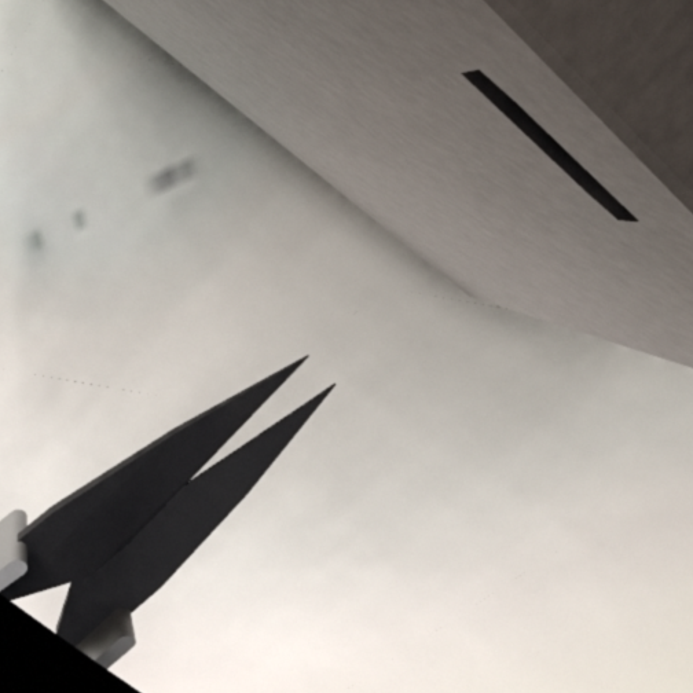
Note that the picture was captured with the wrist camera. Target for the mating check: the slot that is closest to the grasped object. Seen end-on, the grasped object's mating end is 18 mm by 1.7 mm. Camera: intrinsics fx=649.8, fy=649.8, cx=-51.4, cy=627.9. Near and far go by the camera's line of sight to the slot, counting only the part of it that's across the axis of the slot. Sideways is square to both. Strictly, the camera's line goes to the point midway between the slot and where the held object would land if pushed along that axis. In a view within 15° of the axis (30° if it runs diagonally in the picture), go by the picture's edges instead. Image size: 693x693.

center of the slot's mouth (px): (553, 150)
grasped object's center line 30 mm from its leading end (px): (82, 568)
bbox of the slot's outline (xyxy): [464, 69, 635, 221]
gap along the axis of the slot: 19 mm
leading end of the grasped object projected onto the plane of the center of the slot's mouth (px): (525, 133)
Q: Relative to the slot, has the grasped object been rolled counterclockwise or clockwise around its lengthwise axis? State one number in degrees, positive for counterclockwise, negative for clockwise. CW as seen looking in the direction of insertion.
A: -5
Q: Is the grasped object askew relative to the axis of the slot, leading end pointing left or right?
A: right
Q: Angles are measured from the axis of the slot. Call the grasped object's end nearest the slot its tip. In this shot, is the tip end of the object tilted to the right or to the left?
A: It's tilted to the right.
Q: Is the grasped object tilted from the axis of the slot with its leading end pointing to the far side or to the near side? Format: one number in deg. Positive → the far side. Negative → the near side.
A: -1
